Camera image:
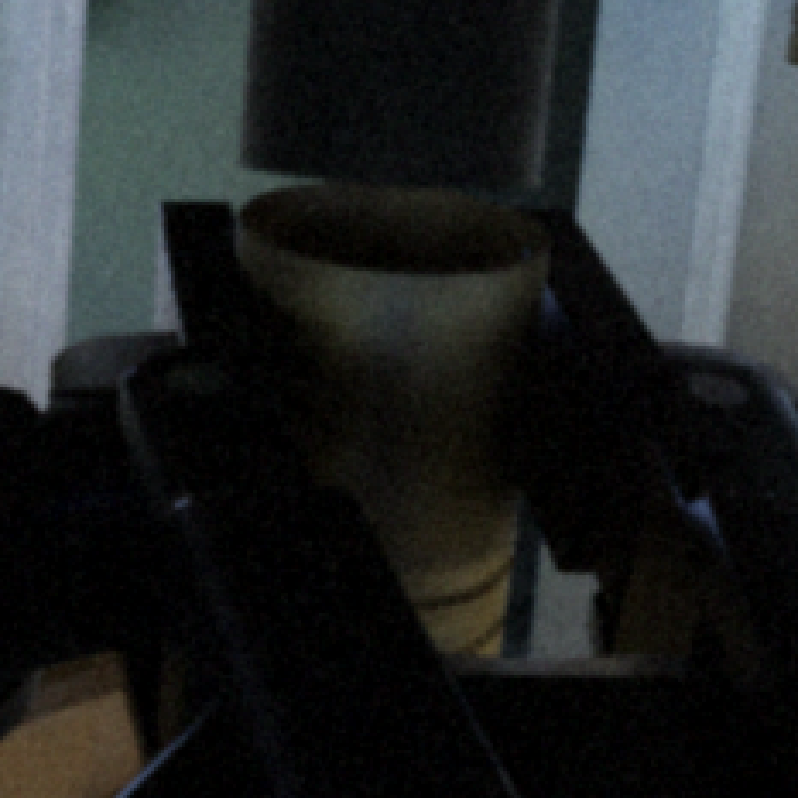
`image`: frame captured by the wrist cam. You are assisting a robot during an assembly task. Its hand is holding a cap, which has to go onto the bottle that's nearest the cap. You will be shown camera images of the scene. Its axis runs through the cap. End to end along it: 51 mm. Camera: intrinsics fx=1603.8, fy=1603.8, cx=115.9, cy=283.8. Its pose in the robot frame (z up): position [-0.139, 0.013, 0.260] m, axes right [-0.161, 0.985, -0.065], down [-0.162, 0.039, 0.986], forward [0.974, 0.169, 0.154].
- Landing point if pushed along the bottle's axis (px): (396, 174)
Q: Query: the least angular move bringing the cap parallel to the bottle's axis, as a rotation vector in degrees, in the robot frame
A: [3, -10, 0]
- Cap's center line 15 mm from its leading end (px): (377, 366)
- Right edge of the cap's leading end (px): (550, 237)
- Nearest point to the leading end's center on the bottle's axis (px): (381, 221)
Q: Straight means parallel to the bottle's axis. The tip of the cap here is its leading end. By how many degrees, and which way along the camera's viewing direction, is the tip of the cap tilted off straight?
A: 11° toward the camera
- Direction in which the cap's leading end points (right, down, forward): [0.04, -0.94, -0.33]
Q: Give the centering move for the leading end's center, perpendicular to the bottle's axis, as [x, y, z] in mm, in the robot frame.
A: [0.7, -0.8, 0.0]
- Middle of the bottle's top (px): (386, 173)
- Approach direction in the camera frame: [0.07, -0.99, -0.15]
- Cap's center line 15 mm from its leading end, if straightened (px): (378, 374)
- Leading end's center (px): (391, 222)
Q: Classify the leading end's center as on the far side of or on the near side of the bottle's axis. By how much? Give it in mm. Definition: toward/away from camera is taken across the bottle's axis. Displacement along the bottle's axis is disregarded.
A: Can't tell exactly from this view: probably between 16.0 mm to the near side and 3.0 mm to the far side. I'd look again from closer, or from another side.
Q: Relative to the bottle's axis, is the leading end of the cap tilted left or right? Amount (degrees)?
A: 0 degrees
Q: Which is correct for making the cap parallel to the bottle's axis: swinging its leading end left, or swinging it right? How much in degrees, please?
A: 0 degrees
